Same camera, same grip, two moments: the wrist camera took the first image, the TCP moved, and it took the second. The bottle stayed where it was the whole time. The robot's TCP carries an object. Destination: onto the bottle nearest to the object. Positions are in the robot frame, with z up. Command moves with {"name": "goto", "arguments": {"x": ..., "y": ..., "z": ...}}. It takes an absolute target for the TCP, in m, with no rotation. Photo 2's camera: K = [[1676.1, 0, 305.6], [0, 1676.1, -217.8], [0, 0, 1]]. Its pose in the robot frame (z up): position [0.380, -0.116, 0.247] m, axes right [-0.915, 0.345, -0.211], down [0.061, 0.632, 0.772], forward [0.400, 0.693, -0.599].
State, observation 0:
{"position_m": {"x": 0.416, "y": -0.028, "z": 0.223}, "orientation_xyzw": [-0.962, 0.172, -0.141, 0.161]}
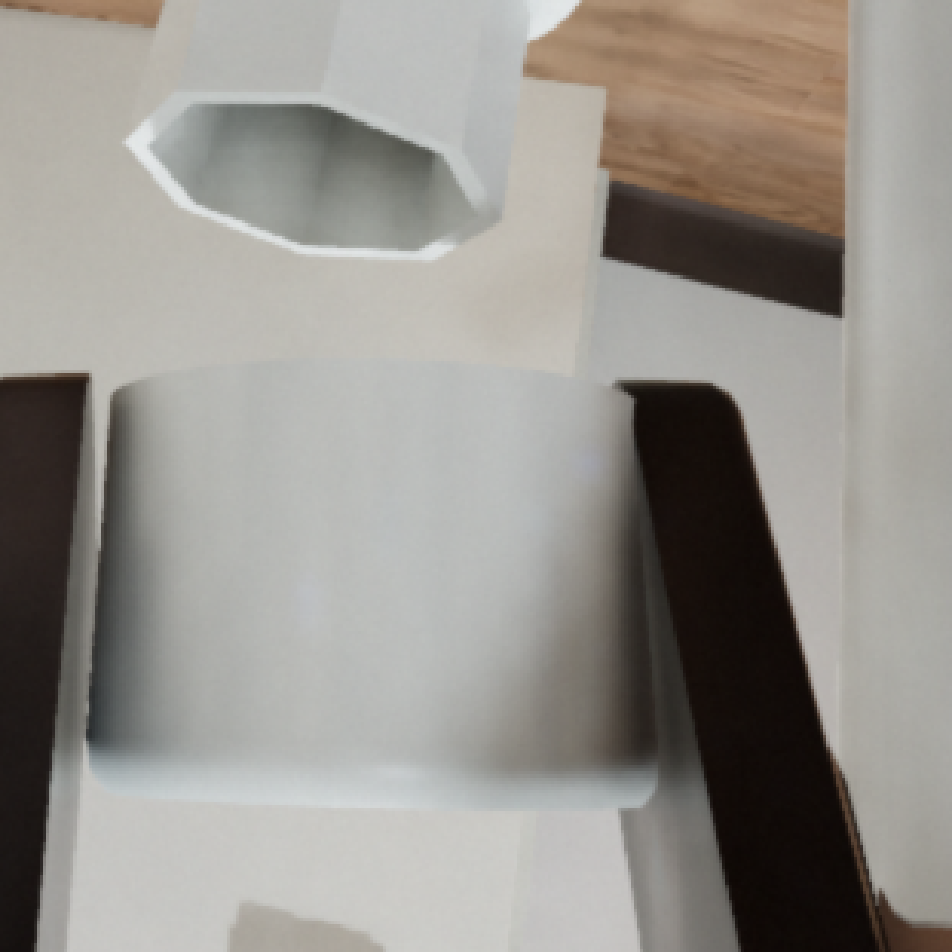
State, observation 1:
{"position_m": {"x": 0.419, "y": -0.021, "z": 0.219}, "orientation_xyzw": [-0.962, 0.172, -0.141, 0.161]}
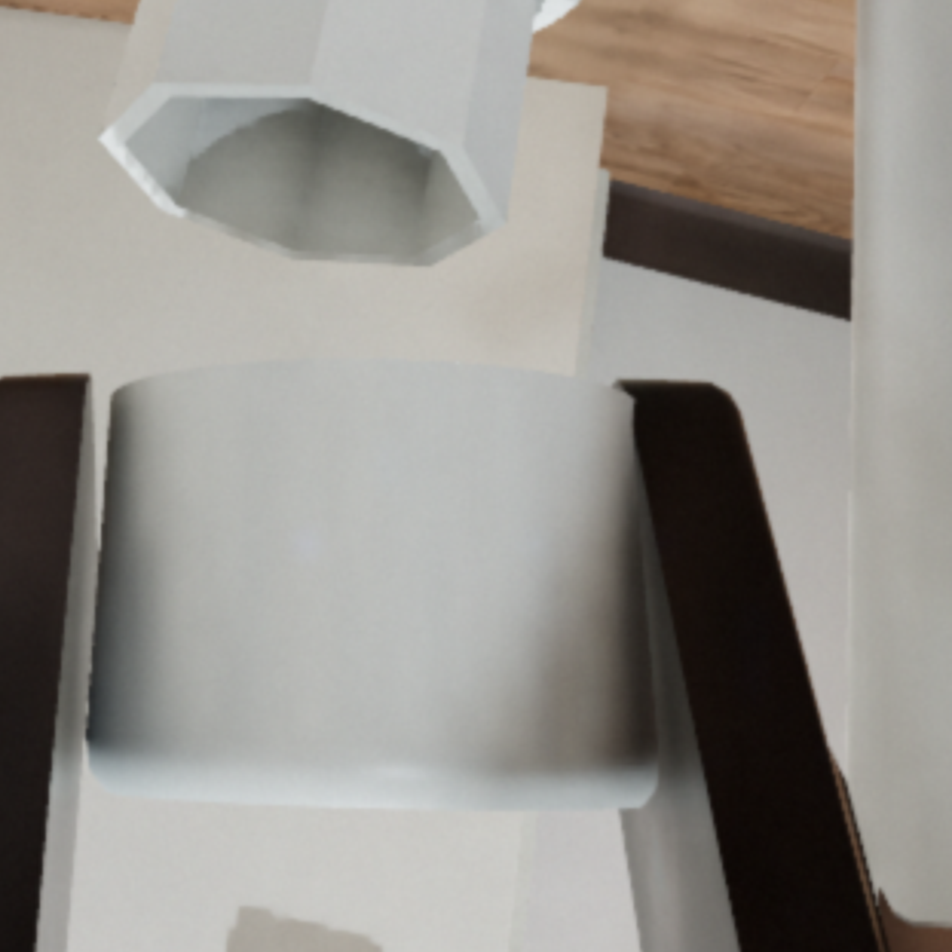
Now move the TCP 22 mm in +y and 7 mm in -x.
{"name": "goto", "arguments": {"x": 0.412, "y": 0.001, "z": 0.219}}

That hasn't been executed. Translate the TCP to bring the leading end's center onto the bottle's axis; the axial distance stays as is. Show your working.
Now at {"x": 0.419, "y": -0.021, "z": 0.219}
Move by {"x": 0.005, "y": -0.006, "z": 0.000}
x: 0.419 + 0.005 = 0.424
y: -0.021 - 0.006 = -0.027
z: 0.219 + 0.000 = 0.219
Final answer: {"name": "goto", "arguments": {"x": 0.424, "y": -0.027, "z": 0.219}}
